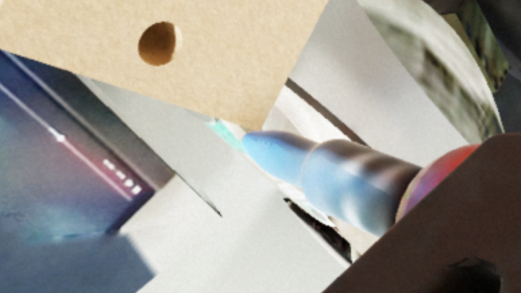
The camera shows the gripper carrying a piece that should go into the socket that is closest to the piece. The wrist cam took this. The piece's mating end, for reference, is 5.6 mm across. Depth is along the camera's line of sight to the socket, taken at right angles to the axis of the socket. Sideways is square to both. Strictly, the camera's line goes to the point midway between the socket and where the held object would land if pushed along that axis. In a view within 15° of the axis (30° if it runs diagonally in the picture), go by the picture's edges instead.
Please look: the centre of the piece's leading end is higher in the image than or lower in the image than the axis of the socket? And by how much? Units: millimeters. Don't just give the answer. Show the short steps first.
Leading end at [246, 139], socket at [160, 43]
Gap along the axis ≈ 24.9 mm
Pushed straight in, it lands at [156, 60]
Its miss has a component of 15.8 px down in the image
Scale that way ≈ 7.55 px/mm
Offset = 15.8 / 7.55 = 2.1 mm
Answer: Lower, 2.1 mm
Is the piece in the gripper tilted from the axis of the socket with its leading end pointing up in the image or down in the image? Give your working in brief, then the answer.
Leading end at [246, 139]
20 mm back along its center line: [355, 184]
If it were straight, that would be at [338, 219]
The difference has a component of 38.2 px up in the image
At about 9.48 px/mm, that's 38.2 / 9.48 = 4.0 mm
Its tail end leans asin(4.0 / 20) = 12° that way, so its leading end points down in the image
Answer: Down
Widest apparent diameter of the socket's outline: 48 px
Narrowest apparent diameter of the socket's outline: 40 px
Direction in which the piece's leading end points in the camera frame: [-0.70, -0.17, 0.70]
